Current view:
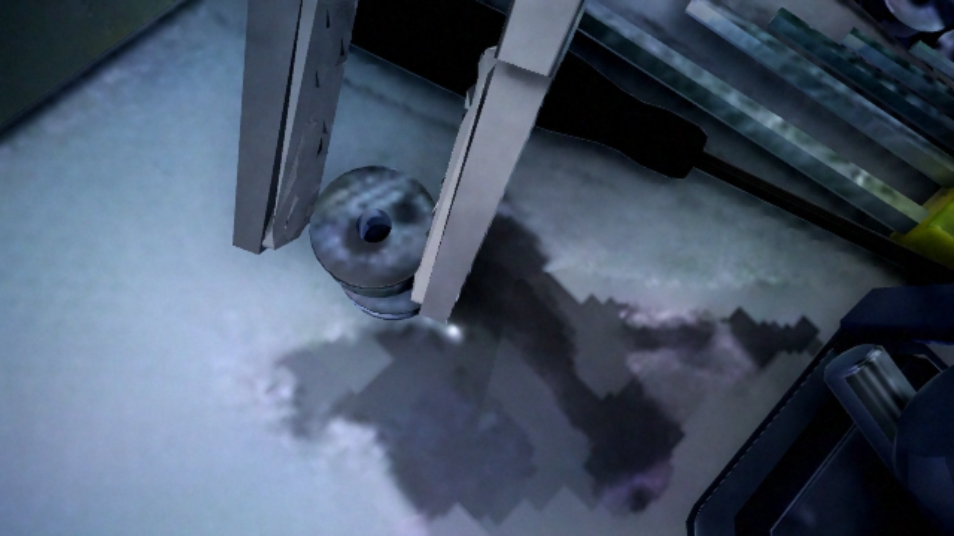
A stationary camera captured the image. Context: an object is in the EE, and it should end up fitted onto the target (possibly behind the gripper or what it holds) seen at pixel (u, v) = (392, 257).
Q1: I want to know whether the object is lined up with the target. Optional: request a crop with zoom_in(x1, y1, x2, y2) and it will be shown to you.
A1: zoom_in(260, 120, 510, 370)
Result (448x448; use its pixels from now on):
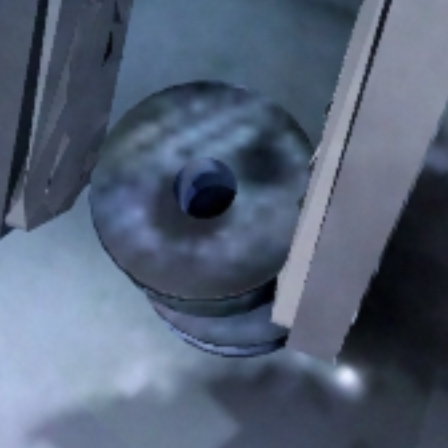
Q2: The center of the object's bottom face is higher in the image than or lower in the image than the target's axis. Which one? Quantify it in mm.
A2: 2 mm higher
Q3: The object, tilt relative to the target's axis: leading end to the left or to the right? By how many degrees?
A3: 3.9° right
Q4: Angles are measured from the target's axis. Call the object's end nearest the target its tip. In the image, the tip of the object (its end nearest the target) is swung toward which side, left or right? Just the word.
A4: right
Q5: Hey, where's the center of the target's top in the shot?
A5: [238, 244]
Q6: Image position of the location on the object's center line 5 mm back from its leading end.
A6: [210, 199]
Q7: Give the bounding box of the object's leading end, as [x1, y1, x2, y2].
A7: [108, 112, 322, 318]
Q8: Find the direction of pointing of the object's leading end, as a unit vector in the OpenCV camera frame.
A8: [-0.04, 0.22, 0.98]
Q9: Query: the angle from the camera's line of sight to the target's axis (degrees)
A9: 12.9
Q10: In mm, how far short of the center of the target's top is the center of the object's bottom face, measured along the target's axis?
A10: Can't tell exactly when looking along the axis: probably 0 to 9 mm. A side view would settle it.
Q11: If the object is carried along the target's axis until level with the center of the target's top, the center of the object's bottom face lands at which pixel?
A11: [218, 222]
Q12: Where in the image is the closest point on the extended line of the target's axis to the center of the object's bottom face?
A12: [237, 236]
